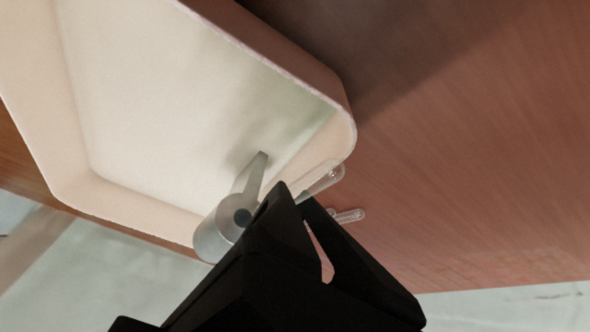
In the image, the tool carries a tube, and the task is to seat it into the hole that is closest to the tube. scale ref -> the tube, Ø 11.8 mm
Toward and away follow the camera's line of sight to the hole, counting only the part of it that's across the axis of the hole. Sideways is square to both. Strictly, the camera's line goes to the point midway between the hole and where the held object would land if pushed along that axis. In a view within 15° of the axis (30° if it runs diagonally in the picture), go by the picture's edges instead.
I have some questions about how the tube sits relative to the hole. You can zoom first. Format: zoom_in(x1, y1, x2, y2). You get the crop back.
zoom_in(200, 160, 300, 260)
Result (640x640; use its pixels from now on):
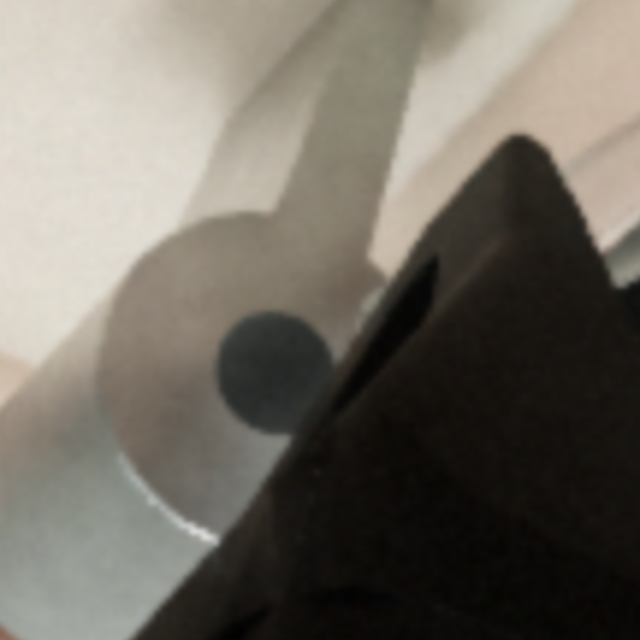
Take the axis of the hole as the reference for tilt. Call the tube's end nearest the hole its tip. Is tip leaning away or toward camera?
away
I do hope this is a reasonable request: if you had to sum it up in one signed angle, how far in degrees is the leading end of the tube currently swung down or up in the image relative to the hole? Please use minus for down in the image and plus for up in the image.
+2°
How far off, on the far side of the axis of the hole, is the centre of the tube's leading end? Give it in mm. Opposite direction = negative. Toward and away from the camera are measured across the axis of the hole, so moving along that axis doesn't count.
9.4
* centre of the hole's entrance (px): (277, 372)
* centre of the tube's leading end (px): (407, 339)
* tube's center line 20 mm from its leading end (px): (504, 279)
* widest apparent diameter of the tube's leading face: 115 px
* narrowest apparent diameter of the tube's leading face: 100 px
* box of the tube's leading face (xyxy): [355, 284, 458, 395]
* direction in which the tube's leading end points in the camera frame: [-0.55, 0.43, 0.72]
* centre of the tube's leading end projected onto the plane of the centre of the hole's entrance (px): (371, 364)
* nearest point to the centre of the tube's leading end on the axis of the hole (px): (312, 345)
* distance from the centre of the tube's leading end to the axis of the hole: 10.8 mm
